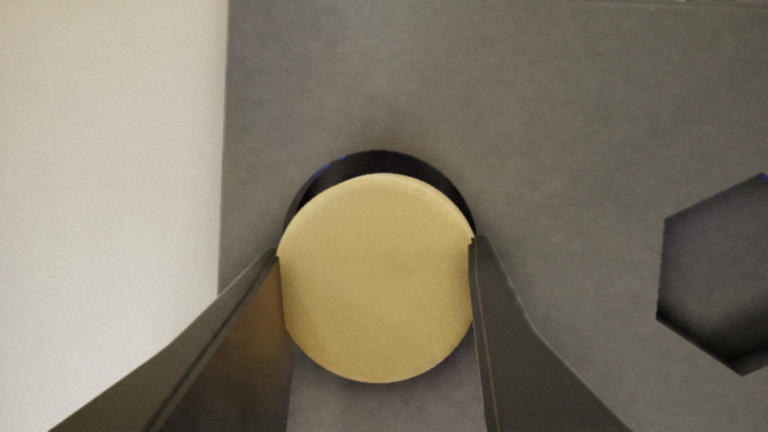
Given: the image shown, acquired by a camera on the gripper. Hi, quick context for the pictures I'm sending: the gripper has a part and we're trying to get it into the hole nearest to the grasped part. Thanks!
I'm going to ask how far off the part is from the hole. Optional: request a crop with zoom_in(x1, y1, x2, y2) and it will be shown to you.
zoom_in(220, 22, 630, 432)
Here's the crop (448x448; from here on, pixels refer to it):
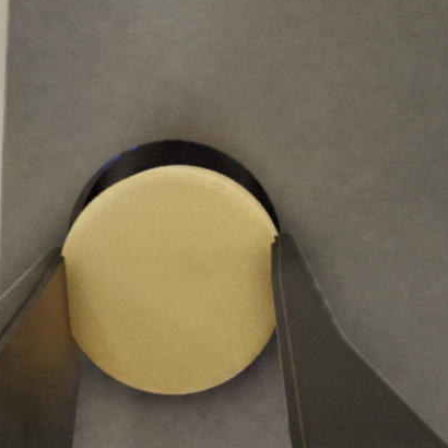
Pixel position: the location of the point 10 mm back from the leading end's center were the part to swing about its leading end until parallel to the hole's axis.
(171, 280)
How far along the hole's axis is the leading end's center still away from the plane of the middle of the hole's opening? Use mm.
Unclear when looking along the axis: probably 0 to 12 mm. A look from the side would help.
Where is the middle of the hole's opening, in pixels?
(172, 248)
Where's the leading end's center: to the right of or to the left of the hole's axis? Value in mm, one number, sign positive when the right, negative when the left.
+1
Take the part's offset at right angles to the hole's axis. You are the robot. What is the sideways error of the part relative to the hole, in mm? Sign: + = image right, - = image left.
+1 mm
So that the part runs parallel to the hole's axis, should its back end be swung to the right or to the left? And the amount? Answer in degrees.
0 degrees
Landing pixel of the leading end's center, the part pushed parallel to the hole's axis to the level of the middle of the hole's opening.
(180, 268)
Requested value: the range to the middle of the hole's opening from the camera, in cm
15.3 cm
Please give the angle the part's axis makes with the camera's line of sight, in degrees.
11 degrees
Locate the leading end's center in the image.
(179, 269)
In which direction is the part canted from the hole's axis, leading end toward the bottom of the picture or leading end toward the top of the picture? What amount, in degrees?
0 degrees
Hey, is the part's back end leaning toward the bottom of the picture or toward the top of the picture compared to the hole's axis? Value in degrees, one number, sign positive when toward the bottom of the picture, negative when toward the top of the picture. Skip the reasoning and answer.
0
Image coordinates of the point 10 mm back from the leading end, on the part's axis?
(172, 280)
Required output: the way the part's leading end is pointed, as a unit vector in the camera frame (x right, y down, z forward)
[0.11, -0.09, 0.99]
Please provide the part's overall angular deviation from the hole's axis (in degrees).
0 degrees
